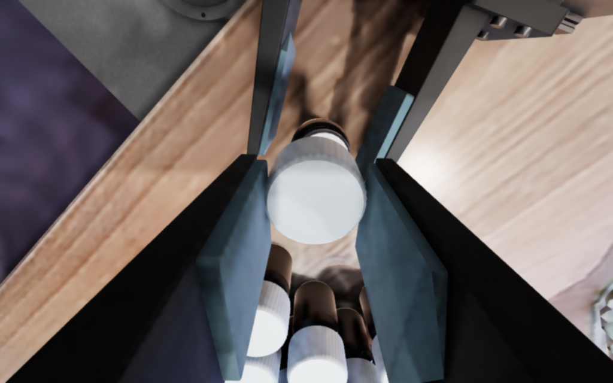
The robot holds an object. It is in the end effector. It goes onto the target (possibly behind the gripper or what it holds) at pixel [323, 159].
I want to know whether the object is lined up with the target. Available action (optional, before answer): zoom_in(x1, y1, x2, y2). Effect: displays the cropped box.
zoom_in(260, 100, 410, 250)
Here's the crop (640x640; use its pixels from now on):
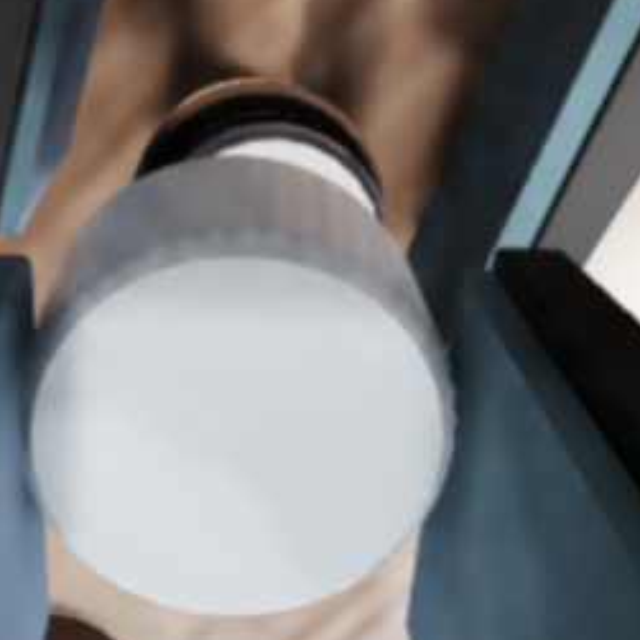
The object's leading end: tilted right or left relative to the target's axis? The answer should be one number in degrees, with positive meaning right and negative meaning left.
0
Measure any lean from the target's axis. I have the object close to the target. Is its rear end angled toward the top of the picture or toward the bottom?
Bottom
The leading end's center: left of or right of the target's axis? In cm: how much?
Left, 0.3 cm
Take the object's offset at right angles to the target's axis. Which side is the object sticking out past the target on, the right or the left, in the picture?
left
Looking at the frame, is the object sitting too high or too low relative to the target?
Too low
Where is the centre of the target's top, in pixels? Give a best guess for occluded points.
(271, 253)
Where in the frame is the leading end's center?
(231, 337)
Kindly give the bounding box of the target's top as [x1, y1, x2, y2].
[160, 140, 381, 359]
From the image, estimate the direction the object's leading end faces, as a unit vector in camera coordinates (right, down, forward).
[0.01, -0.47, 0.88]
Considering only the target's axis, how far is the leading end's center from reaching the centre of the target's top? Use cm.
Can't tell exactly from nearly end-on: probably 0 to 1 cm. A side view would settle it.
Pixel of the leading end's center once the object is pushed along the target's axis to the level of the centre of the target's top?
(229, 319)
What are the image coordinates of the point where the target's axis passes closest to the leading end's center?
(276, 267)
